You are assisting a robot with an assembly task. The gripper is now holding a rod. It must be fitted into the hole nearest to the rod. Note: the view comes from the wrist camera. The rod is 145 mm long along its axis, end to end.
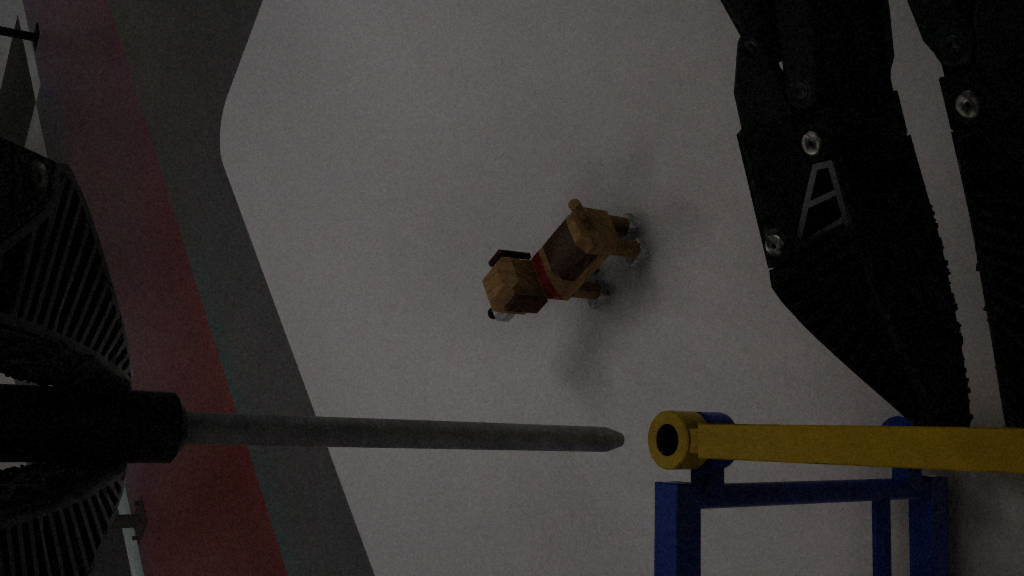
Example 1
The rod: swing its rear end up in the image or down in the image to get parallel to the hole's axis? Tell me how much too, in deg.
1 degree down
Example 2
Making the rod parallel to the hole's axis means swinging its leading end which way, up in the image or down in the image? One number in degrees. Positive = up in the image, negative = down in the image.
1
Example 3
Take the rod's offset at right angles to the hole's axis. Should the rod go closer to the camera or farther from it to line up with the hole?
Closer
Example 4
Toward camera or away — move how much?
10.0 mm toward the camera.
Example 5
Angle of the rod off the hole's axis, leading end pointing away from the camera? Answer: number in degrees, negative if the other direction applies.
2
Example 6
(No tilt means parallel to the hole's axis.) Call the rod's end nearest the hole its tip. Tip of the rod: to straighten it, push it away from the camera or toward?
Toward
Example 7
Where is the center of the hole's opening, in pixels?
(667, 440)
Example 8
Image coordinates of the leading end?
(619, 439)
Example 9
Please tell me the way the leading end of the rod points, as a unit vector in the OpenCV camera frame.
[0.80, 0.10, 0.60]
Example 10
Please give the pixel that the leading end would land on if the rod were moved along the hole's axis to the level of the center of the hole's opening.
(638, 439)
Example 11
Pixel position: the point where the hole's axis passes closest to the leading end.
(647, 439)
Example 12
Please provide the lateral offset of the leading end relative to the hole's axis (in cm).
1.00
